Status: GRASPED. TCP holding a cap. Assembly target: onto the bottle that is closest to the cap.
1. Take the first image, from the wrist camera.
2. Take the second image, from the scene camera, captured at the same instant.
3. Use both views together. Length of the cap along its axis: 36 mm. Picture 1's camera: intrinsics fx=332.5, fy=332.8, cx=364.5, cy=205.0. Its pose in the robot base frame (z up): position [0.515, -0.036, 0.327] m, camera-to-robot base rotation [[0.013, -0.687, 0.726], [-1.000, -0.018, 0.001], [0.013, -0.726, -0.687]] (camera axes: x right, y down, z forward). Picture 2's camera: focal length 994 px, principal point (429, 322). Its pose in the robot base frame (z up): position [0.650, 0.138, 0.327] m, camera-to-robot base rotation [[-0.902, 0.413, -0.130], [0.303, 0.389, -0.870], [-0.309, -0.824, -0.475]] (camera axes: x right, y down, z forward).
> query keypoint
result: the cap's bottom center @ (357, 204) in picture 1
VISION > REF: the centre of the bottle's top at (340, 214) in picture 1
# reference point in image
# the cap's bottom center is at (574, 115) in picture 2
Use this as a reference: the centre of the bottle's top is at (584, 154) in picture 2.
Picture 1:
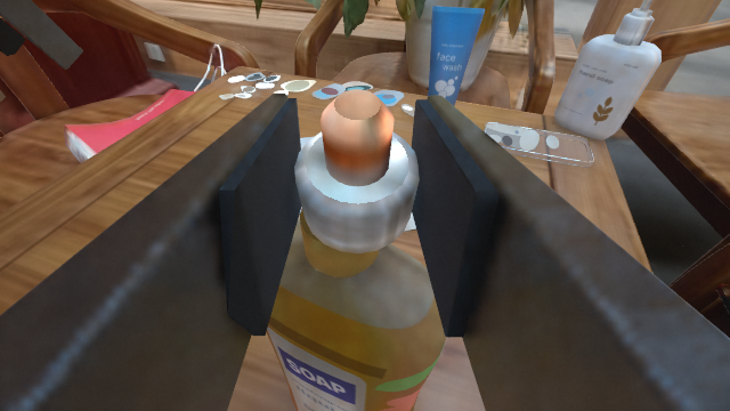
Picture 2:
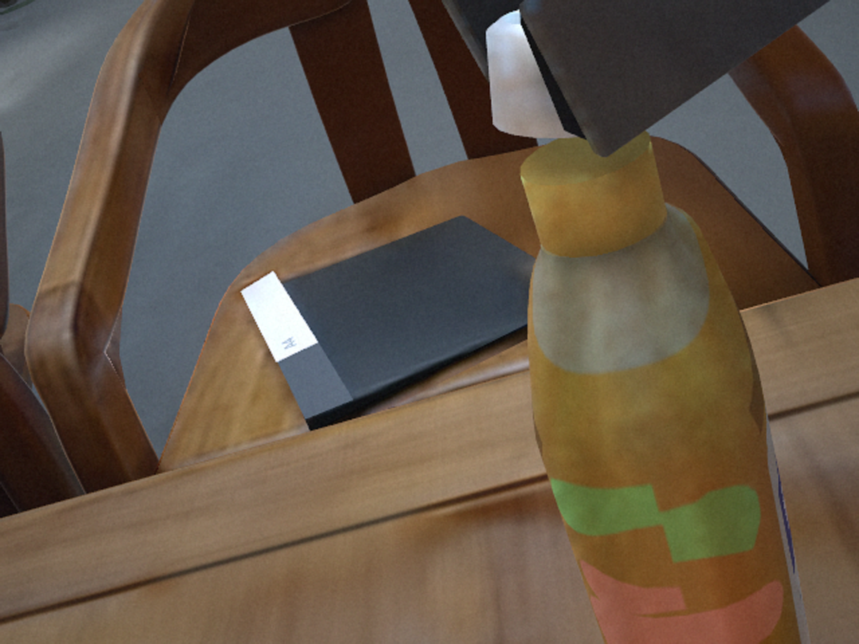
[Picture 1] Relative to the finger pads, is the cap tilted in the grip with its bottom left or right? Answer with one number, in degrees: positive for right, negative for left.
0

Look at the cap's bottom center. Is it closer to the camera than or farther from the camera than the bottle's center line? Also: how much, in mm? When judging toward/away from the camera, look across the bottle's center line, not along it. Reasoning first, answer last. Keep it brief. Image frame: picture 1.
Picture 1: bottom at (357, 204), bottle at (340, 214)
Picture 2: bottom at (574, 115), bottle at (584, 154)
Let g be the gap along the axis, d the offset away from picture 1's camera, and s the offset to the right in picture 1
s ≈ 5.0 mm
In picture 1 it looks 2.4 mm out along the axis: 0.71 g + 0.7 d - 0.02 s = 2.4
In picture 2 it looks 7.6 mm out along the axis: 0.93 g - 0.16 d + 0.34 s = 7.6
Solving: g = 5.9 mm, d = -2.4 mm
Final answer: Closer, 2.4 mm

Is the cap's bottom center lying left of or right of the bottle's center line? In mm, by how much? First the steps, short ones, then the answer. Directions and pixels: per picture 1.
Bottom at (357, 204), bottle at (340, 214)
Gap along the axis ≈ 5.9 mm
Pushed straight on, it lands at (357, 219)
Its miss has a component of 16.6 px right
Scale that way ≈ 3.29 px/mm
Offset = 16.6 / 3.29 = 5.0 mm
Final answer: Right, 5.0 mm

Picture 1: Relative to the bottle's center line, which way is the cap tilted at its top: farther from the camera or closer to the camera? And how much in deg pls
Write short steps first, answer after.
If it were straight, the cap would be seen about 47° from end-on
It's seen about 34° from end-on
Its top leans 47 - 34 = 13° closer to the camera, so its bottom points farther from the camera
Final answer: Closer, 13°

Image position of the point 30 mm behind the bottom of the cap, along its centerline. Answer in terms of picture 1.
(357, 127)

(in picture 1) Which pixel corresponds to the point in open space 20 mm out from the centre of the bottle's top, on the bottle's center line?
(338, 160)

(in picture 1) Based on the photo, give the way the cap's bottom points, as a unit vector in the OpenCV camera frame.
[-0.02, 0.56, 0.83]

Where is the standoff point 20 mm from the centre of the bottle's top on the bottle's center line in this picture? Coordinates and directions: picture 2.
(557, 52)

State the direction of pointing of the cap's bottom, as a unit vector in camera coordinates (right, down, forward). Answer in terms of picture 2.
[0.10, 0.90, 0.43]

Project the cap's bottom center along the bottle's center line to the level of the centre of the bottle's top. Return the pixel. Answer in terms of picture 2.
(581, 143)
